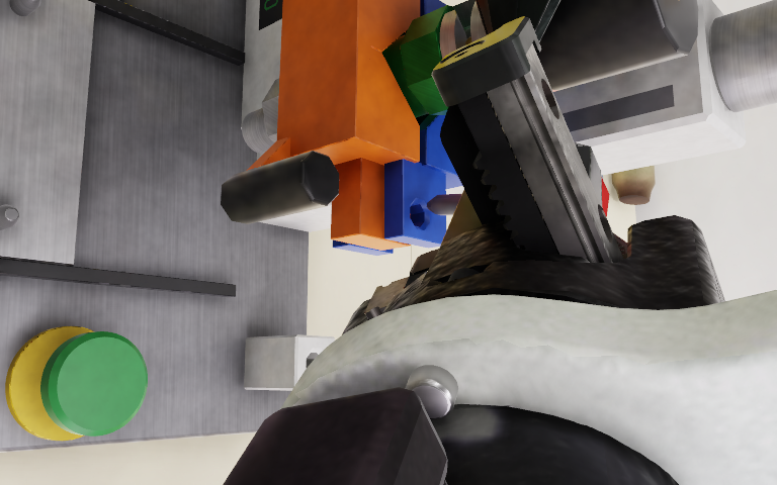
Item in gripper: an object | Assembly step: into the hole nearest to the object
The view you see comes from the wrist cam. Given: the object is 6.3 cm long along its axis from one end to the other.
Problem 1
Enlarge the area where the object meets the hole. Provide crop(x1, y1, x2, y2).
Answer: crop(380, 140, 490, 250)
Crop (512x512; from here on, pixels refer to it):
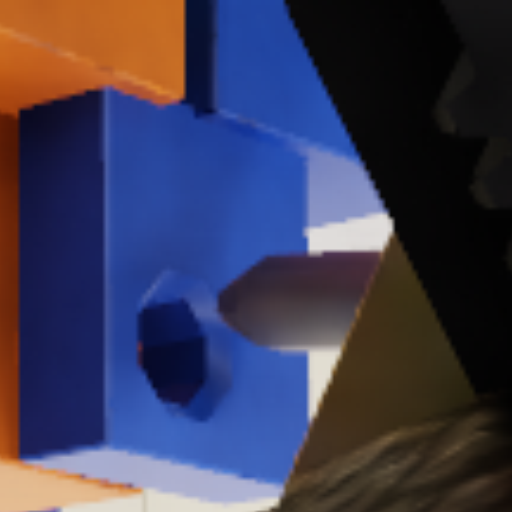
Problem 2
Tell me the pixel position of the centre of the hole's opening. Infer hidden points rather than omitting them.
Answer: x=185, y=346
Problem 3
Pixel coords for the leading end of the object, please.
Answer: x=229, y=304
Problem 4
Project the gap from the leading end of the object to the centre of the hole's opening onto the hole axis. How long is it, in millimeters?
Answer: 2.3 mm
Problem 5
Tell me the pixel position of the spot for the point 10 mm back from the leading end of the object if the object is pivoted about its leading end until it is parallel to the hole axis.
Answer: x=351, y=280
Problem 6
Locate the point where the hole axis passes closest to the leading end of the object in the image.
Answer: x=213, y=341
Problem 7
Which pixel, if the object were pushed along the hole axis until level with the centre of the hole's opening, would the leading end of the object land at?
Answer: x=202, y=310
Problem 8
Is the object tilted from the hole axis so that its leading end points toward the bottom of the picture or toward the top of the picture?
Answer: Up
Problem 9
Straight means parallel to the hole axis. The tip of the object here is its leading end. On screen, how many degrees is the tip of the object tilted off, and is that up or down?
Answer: 6°, up
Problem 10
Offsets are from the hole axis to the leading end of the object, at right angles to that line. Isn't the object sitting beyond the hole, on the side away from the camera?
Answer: Yes
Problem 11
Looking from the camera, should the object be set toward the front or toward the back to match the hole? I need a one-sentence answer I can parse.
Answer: It should be set toward the front.
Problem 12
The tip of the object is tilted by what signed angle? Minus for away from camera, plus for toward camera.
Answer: -16°
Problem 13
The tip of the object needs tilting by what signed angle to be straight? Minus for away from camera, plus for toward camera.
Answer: +16°
